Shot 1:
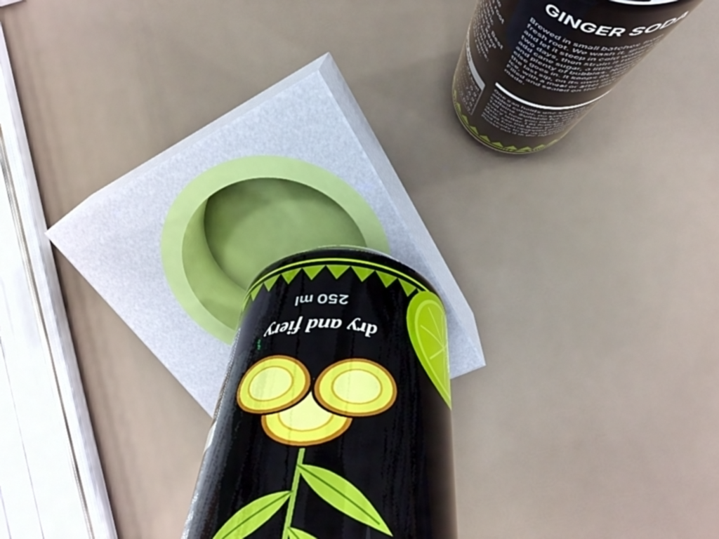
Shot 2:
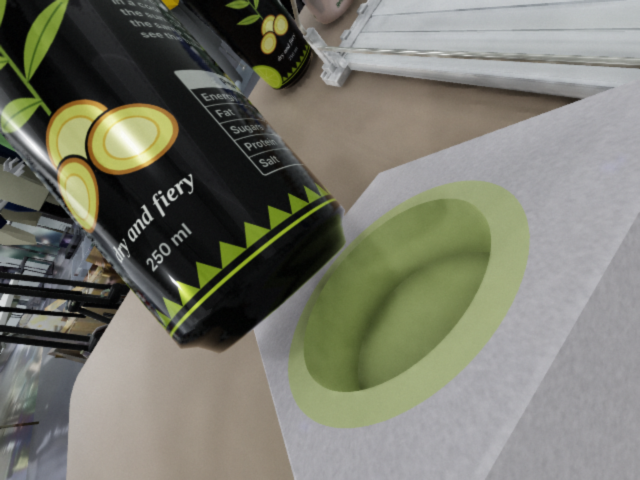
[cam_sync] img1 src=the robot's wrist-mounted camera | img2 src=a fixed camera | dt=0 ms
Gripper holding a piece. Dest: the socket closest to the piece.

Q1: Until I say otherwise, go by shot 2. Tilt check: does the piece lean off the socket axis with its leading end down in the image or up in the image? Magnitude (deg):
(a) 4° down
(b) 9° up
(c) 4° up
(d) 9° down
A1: d

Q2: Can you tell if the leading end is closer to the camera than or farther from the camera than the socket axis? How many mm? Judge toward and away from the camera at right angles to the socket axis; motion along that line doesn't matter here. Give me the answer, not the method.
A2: Farther, 12 mm

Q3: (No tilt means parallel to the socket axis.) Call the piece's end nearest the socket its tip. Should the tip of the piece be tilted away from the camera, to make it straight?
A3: Yes

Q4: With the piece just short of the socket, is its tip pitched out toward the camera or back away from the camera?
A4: Out toward the camera
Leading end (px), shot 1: (346, 299)
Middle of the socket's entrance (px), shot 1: (276, 267)
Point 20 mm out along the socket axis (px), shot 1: (263, 301)
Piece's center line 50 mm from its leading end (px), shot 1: (329, 464)
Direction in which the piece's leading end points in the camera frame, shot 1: [0.06, -0.74, 0.67]
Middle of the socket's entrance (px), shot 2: (378, 280)
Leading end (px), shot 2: (287, 295)
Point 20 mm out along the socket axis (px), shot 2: (325, 231)
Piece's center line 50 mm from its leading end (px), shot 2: (176, 166)
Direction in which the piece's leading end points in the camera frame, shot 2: [0.66, 0.75, -0.03]
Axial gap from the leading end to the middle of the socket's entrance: 13 mm
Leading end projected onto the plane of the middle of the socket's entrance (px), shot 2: (319, 321)
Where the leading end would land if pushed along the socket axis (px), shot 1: (349, 276)

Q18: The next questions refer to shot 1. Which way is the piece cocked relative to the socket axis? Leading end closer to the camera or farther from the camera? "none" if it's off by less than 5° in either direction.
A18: Closer

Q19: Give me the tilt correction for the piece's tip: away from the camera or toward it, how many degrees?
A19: Away from the camera, 18°
